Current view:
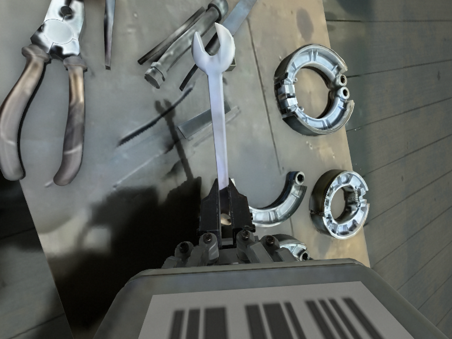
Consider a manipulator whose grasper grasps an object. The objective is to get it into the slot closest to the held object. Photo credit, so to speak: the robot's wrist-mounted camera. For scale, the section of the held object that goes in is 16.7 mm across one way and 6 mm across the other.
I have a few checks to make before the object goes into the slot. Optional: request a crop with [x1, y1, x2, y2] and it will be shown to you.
[170, 150, 300, 280]
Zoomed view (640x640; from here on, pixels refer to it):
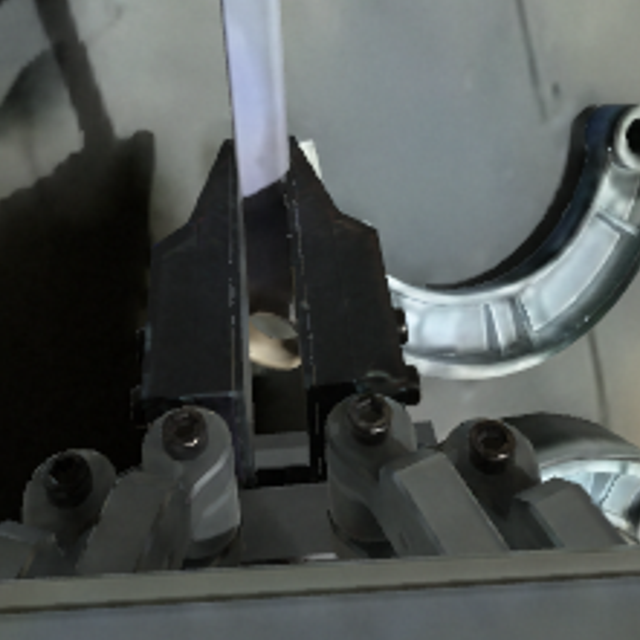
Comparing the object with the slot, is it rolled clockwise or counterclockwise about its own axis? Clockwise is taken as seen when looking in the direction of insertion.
clockwise
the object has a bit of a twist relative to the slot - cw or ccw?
cw
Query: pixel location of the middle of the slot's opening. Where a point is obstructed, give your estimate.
(283, 467)
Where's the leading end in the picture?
(274, 357)
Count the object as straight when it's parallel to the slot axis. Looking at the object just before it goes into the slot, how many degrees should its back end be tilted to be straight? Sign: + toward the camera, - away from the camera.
-9.2°
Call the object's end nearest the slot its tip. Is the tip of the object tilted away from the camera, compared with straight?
Yes
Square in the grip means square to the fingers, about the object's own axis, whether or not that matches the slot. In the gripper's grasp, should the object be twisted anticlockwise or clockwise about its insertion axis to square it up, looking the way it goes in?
Anticlockwise
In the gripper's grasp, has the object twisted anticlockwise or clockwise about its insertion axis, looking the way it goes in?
Clockwise
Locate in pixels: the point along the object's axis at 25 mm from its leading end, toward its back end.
(267, 260)
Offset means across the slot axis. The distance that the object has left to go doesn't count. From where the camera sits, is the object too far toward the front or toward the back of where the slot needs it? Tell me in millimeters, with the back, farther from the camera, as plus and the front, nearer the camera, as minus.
+1.6 mm
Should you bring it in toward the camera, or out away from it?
In toward the camera
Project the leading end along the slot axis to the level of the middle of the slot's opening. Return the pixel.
(283, 461)
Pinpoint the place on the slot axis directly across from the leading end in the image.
(275, 363)
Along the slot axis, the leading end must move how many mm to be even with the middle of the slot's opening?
26.2 mm
